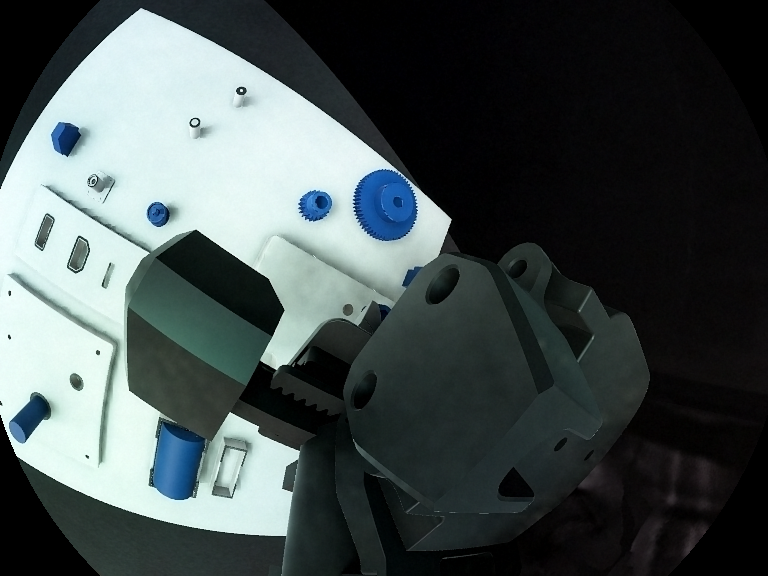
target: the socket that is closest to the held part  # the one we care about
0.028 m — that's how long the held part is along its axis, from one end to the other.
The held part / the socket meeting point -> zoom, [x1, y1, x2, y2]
[290, 270, 390, 370]
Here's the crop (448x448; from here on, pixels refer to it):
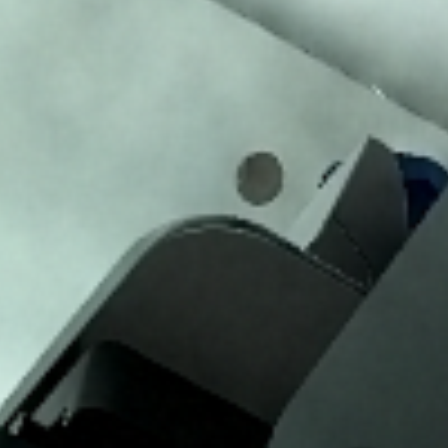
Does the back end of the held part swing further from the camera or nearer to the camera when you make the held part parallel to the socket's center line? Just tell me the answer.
further
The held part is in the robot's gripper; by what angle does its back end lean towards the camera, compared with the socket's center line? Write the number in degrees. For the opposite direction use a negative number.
13
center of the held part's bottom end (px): [343, 187]
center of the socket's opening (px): [260, 178]
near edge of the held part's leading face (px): [318, 180]
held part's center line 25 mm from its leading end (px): [406, 201]
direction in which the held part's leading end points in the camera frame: [-0.39, 0.00, 0.92]
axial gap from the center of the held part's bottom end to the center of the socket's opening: 25.4 mm
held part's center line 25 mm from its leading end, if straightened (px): [440, 214]
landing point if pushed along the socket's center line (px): [264, 165]
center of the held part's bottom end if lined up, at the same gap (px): [339, 202]
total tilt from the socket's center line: 13°
